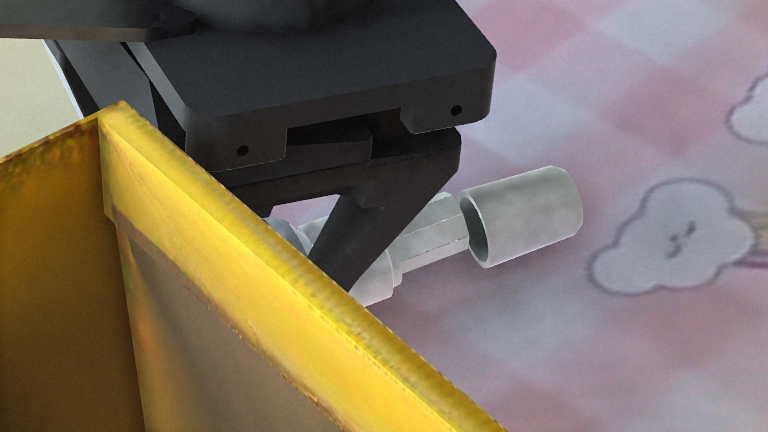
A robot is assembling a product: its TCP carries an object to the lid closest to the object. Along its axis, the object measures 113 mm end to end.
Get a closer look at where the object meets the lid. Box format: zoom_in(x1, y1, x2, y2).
zoom_in(350, 150, 500, 300)
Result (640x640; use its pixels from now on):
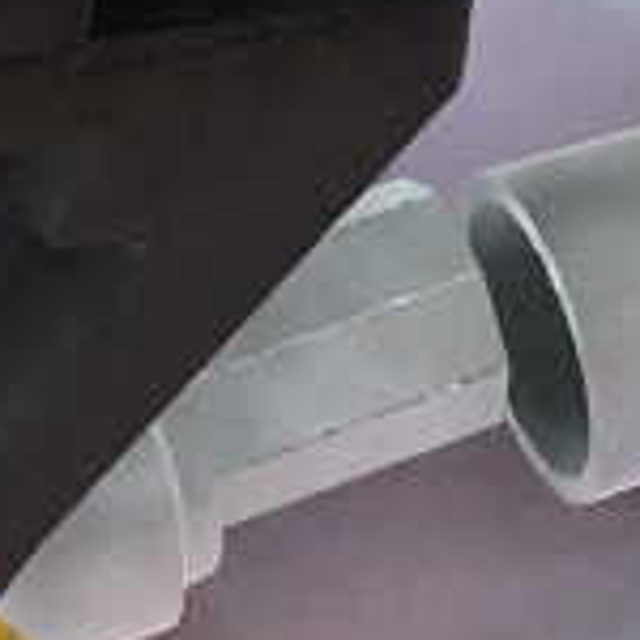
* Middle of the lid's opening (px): (528, 339)
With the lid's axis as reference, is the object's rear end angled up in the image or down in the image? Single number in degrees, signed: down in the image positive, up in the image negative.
+2
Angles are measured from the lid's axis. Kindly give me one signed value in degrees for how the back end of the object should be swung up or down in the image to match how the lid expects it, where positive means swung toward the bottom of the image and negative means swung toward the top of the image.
-2°
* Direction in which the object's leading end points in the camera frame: [0.91, -0.33, 0.26]
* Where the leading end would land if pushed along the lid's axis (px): (502, 283)
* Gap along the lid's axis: 2.9 mm
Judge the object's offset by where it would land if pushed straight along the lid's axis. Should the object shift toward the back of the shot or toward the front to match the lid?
Toward the front
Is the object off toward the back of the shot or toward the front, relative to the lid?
Toward the back
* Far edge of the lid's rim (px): (488, 352)
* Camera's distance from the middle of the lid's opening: 68.9 cm
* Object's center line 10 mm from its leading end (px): (281, 362)
